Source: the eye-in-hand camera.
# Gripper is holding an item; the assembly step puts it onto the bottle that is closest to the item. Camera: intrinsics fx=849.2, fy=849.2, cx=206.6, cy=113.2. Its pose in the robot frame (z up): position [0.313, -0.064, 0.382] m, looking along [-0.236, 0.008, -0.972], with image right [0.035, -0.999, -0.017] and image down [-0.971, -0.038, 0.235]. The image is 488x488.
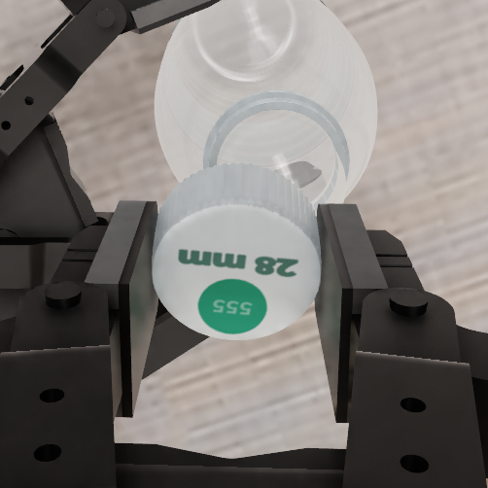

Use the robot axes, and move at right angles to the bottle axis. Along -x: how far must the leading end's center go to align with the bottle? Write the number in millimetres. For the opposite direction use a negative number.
-5.8

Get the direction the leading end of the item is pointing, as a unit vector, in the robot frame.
[0.21, -0.01, -0.98]

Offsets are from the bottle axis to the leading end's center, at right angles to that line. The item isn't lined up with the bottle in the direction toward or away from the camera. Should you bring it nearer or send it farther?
Nearer

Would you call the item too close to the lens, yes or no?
No

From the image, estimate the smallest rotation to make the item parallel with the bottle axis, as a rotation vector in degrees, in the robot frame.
[1, 12, 0]

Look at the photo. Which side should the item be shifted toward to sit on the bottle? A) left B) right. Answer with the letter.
B

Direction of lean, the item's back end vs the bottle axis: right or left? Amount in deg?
left, 3 degrees

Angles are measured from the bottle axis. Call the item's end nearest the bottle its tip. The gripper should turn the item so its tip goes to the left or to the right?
So the tip goes to the left.

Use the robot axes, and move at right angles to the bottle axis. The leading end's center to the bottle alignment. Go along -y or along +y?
-y

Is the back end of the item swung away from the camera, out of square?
Yes

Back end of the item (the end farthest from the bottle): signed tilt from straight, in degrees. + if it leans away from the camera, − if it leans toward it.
12°

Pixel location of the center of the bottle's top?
(281, 187)

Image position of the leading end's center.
(236, 233)

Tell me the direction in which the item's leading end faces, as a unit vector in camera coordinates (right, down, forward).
[0.04, -0.43, 0.90]

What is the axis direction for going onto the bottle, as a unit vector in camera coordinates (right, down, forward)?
[0.02, -0.24, 0.97]

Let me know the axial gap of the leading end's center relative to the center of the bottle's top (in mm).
10.9 mm

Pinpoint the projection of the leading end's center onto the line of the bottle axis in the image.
(285, 206)

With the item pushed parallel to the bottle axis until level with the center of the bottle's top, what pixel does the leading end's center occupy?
(235, 213)
